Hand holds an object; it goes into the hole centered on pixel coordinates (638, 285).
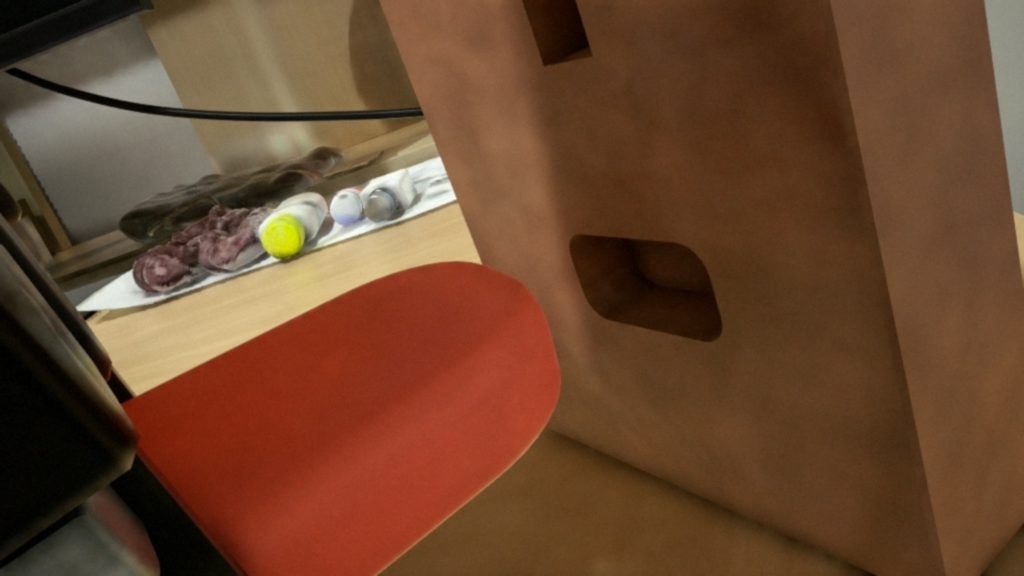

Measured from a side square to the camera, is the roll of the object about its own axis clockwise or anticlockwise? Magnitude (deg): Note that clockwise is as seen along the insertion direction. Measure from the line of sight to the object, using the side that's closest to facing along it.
clockwise, 34°
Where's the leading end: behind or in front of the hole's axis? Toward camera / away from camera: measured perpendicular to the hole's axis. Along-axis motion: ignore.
in front
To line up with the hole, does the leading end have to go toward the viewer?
no
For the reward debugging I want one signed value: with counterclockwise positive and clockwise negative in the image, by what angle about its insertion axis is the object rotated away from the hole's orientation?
-11°
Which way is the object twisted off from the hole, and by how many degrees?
Clockwise, 11°
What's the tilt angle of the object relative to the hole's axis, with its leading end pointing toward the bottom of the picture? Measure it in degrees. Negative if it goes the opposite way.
0
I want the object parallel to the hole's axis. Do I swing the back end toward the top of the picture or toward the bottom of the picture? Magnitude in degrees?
0°
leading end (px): [519, 314]
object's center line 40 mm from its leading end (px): [251, 480]
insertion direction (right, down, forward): [0.77, -0.46, 0.44]
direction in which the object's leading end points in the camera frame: [0.78, -0.47, 0.42]
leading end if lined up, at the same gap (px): [502, 373]
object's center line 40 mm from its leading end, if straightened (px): [251, 479]
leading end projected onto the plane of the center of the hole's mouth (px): [669, 221]
